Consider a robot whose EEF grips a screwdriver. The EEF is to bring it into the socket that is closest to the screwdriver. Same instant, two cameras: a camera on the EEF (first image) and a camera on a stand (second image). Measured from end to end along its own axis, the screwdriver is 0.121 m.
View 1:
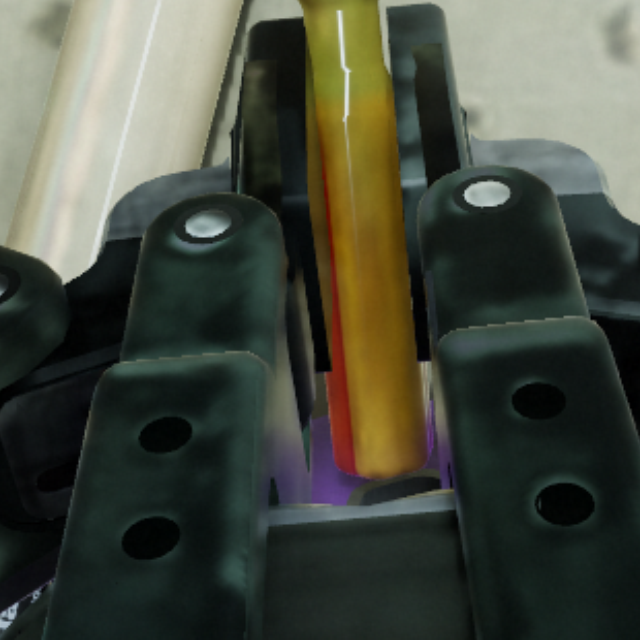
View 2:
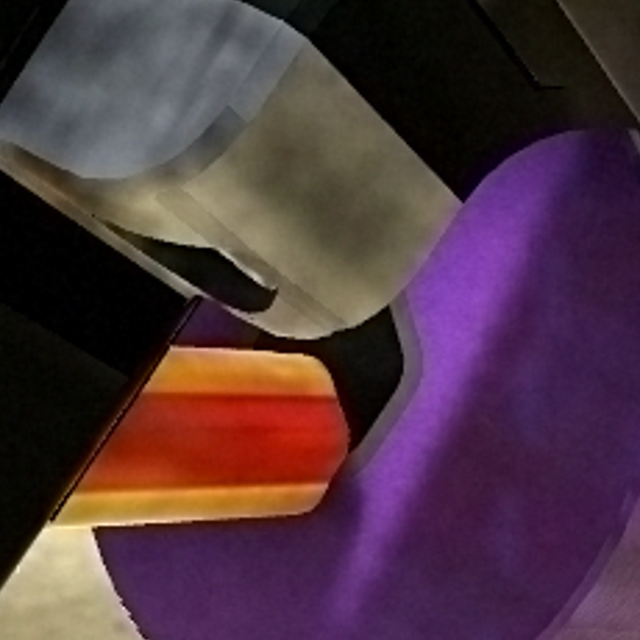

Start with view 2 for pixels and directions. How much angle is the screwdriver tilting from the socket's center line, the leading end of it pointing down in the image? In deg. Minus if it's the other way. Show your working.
Leading end at (295, 432)
10 mm back along its center line: (190, 432)
If it were straight, that would be at (196, 414)
The difference has a component of 19.1 px down in the image
At about 15.22 px/mm, that's 19.1 / 15.22 = 1.3 mm
Its tail end leans asin(1.3 / 10) = 7° that way, so its leading end points up in the image
Answer: -7
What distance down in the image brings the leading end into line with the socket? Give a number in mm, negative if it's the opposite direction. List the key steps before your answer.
Leading end at (295, 432), socket at (324, 362)
Gap along the axis ≈ 3.5 mm
Pushed straight in, it lands at (326, 437)
Its miss has a component of 72.8 px down in the image
Scale that way ≈ 13.88 px/mm
Offset = 72.8 / 13.88 = 5.2 mm
Answer: -5.2
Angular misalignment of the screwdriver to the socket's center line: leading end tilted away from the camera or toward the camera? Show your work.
Leading end at (295, 432)
10 mm back along its center line: (190, 432)
If it were straight, that would be at (196, 414)
The difference has a component of 3.0 px away from the camera
At about 10.87 px/mm, that's 3.0 / 10.87 = 0.3 mm
Its tail end leans asin(0.3 / 10) = 2° that way, so its leading end points toward the camera
Answer: Toward
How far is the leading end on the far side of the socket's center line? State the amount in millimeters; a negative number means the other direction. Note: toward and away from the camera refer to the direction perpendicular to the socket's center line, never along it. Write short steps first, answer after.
View 2: leading end at (295, 432), socket at (324, 362)
View 1: leading end at (385, 463), socket at (416, 508)
Let g be the gap along the axis, d the offset away from view 2's camera, and s the offset downward in view 2
s ≈ 5.2 mm
In view 2 it looks 0.9 mm out along the axis: 0.65 g + 0.76 d - 0.03 s = 0.9
In view 1 it looks -3.2 mm across the axis (right is positive): 0.95 d - 0.3 s = -3.2
Solving: g = 3.6 mm, d = -1.7 mm
Answer: -1.7
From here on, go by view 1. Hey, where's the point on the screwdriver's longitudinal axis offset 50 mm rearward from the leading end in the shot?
(342, 30)
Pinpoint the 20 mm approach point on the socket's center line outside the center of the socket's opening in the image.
(403, 348)
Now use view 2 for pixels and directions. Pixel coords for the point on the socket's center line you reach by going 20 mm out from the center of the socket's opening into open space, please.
(122, 316)
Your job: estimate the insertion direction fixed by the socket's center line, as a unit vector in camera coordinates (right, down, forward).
[0.64, 0.07, 0.76]
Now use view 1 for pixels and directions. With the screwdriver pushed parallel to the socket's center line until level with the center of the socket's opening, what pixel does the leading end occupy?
(387, 490)
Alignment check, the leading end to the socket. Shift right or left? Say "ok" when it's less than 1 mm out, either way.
Right
